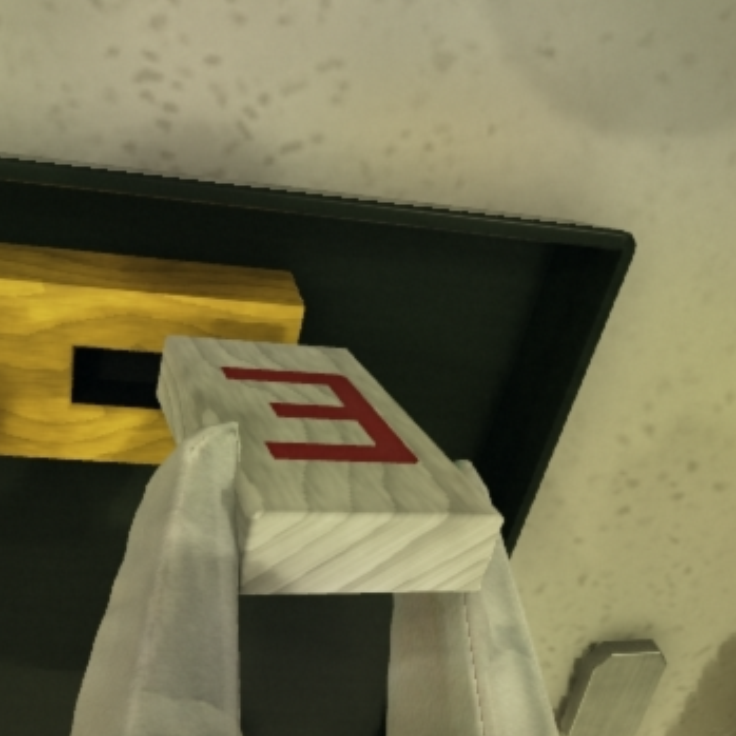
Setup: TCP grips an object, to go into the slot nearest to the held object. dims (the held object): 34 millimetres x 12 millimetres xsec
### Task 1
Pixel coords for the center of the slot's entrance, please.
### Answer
(161, 384)

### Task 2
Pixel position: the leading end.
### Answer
(253, 371)

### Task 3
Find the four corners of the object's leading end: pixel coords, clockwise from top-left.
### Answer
(164, 333), (348, 347), (333, 406), (154, 396)

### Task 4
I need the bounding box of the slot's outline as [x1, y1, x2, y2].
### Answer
[68, 346, 255, 420]

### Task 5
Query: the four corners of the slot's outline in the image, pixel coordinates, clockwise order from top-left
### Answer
(72, 346), (255, 360), (244, 420), (68, 408)

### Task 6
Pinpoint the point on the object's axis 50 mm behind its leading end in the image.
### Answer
(357, 529)

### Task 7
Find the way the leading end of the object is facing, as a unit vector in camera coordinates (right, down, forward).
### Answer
[-0.25, -0.43, 0.87]

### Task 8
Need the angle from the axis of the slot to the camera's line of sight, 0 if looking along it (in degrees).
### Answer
31°

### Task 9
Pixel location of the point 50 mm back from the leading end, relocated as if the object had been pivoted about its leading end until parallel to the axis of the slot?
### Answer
(299, 563)

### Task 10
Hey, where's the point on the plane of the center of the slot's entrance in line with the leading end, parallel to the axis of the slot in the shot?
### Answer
(241, 323)

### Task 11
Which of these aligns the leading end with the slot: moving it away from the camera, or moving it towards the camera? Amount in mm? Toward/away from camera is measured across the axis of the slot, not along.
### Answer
away, 11.1 mm

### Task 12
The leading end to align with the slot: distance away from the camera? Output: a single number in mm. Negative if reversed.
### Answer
11.1

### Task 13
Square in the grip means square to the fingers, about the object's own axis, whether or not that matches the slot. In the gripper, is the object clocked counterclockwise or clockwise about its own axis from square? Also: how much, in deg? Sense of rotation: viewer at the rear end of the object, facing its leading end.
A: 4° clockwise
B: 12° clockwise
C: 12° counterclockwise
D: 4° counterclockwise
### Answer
C

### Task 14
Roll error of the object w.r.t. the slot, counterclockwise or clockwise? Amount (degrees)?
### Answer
clockwise, 3°

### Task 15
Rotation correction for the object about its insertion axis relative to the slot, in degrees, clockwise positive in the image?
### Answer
-3

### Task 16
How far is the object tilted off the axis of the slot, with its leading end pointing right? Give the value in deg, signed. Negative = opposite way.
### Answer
-9

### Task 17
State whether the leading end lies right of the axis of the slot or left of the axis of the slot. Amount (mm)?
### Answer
right, 17.5 mm

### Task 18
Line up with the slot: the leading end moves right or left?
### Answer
left

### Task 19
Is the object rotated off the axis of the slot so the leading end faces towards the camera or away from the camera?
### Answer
away

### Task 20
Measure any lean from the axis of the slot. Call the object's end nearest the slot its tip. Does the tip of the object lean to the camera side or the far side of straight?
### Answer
It leans to the far side, by 4°.
